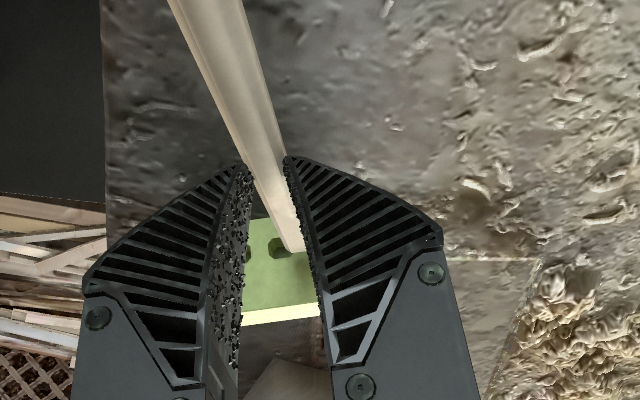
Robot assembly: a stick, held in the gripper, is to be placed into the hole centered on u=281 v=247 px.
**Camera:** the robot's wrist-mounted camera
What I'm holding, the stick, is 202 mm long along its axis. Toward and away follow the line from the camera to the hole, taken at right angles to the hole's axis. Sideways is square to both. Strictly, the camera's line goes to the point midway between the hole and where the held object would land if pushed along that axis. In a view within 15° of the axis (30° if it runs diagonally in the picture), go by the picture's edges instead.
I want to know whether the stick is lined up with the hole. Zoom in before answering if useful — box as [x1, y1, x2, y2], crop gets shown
[260, 160, 390, 290]
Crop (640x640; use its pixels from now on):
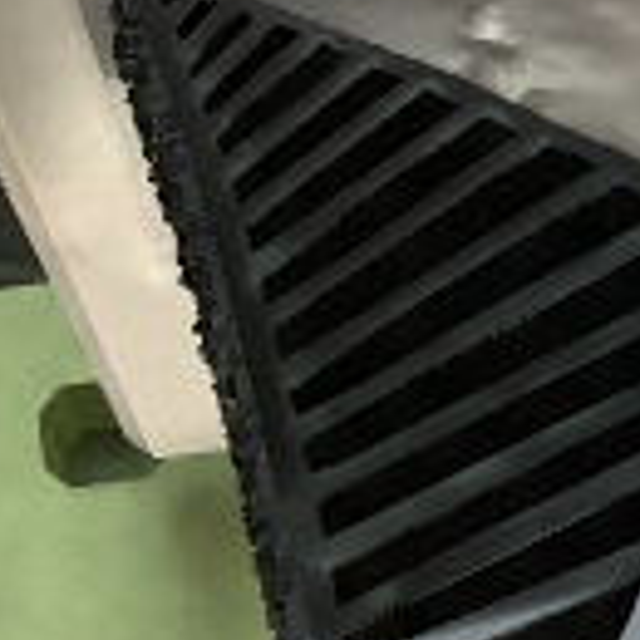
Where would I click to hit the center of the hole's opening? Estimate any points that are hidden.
[103, 431]
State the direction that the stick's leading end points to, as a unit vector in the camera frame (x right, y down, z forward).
[0.05, 0.28, 0.96]
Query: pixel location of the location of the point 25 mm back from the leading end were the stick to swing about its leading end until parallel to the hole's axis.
[147, 311]
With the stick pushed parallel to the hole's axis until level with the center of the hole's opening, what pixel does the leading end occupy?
[202, 446]
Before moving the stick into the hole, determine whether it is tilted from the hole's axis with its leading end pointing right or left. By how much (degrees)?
0°
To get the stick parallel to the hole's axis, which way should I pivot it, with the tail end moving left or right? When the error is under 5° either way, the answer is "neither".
neither
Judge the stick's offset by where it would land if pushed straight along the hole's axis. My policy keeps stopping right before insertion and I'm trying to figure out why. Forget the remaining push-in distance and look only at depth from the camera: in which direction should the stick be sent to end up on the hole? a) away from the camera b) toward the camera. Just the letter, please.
a
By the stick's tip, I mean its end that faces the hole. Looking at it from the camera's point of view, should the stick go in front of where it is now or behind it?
behind
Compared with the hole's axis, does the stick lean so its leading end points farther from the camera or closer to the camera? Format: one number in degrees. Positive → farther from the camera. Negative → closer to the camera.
5
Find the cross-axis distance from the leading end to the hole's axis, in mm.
9
